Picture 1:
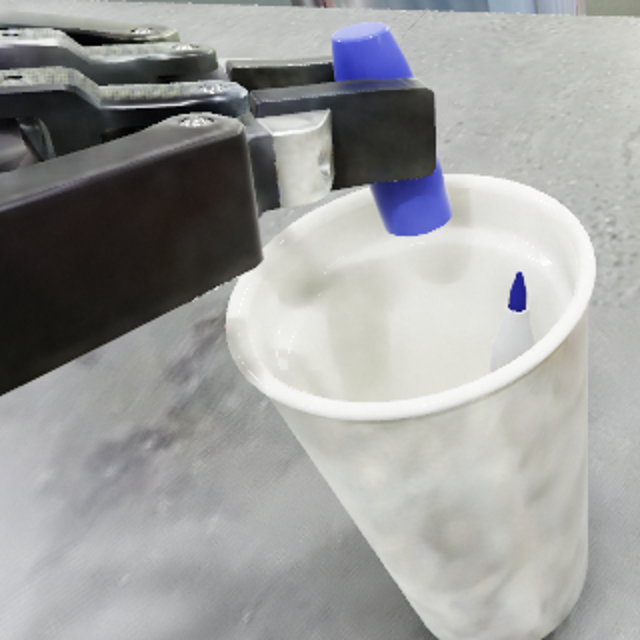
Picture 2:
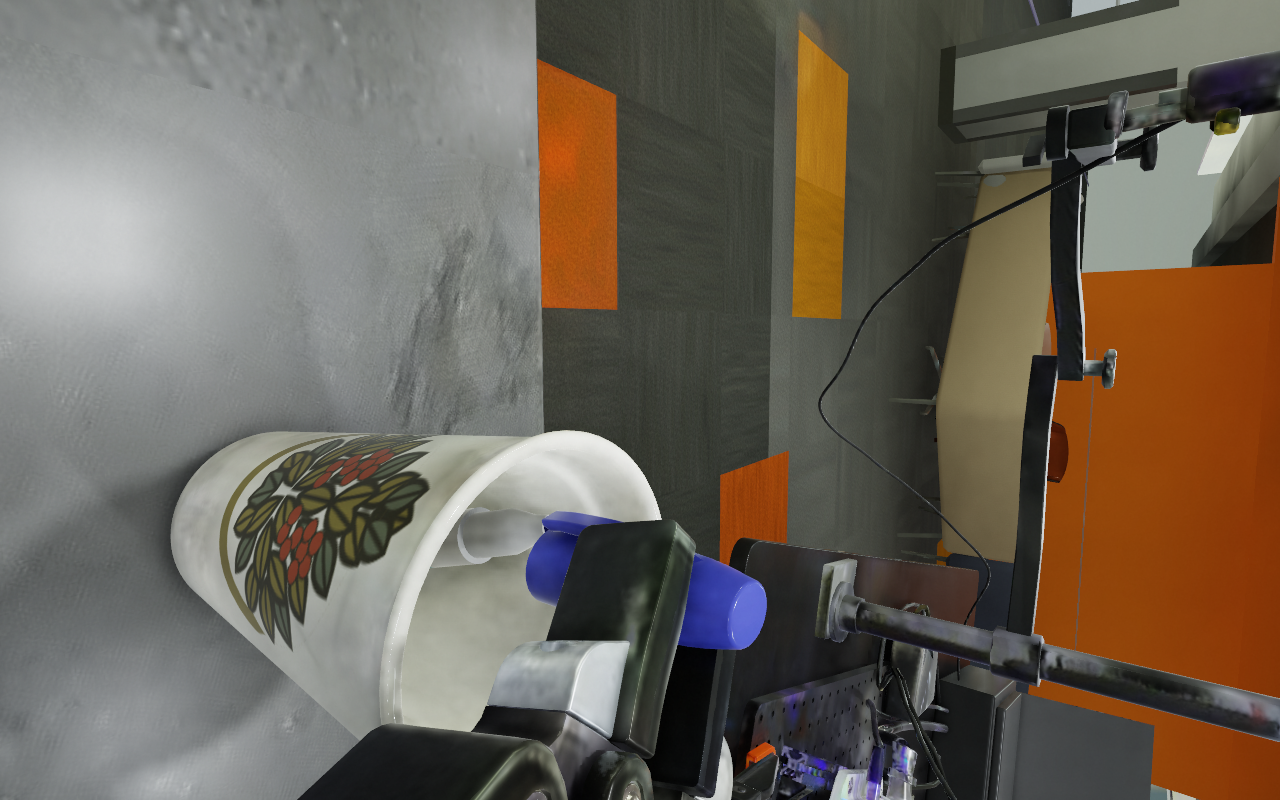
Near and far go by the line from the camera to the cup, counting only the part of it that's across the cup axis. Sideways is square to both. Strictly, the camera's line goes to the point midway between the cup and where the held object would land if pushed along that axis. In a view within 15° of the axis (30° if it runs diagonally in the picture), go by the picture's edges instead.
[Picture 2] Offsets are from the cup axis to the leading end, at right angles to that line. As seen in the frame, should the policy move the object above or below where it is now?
Below

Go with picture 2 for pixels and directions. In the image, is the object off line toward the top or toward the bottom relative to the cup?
Toward the top

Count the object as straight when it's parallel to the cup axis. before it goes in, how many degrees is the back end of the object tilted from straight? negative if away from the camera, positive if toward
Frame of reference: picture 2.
+4°

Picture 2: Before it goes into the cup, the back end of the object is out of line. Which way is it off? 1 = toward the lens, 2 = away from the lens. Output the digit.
1

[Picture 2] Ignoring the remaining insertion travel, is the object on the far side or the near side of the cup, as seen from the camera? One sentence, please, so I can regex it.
It is on the near side.

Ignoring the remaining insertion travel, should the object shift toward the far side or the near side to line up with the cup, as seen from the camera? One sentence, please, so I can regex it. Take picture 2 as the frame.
It should shift toward the far side.
